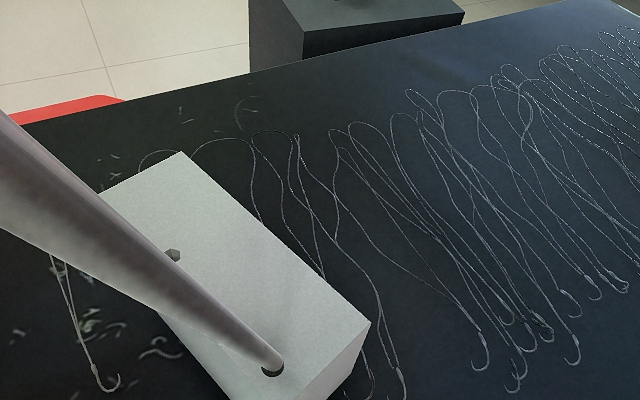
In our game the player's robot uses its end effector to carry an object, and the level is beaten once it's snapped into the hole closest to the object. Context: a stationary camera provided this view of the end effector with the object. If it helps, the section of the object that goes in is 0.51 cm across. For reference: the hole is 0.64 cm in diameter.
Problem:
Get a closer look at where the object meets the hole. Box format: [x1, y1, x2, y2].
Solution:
[220, 280, 340, 400]
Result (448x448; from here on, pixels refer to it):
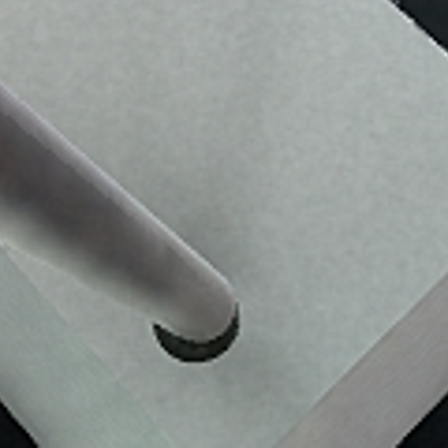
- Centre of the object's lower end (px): [201, 305]
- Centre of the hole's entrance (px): [196, 319]
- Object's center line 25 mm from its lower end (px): [142, 263]
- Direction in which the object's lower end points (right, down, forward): [0.05, 0.42, 0.91]
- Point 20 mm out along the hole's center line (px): [202, 202]
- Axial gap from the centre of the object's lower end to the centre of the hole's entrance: 2 mm
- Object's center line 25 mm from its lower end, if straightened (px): [211, 149]
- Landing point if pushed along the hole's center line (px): [200, 316]

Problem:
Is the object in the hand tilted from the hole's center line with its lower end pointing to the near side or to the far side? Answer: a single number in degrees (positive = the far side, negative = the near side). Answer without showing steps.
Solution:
16.0

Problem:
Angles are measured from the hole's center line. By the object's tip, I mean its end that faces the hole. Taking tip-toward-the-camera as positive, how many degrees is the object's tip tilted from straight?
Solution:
-16.0 degrees

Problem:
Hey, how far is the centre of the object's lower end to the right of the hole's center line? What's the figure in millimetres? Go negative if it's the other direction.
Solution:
0

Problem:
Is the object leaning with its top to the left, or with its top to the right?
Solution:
Top to the left

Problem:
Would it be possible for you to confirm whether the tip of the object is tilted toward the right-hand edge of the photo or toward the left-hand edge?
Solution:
It is tilted toward the right-hand edge.
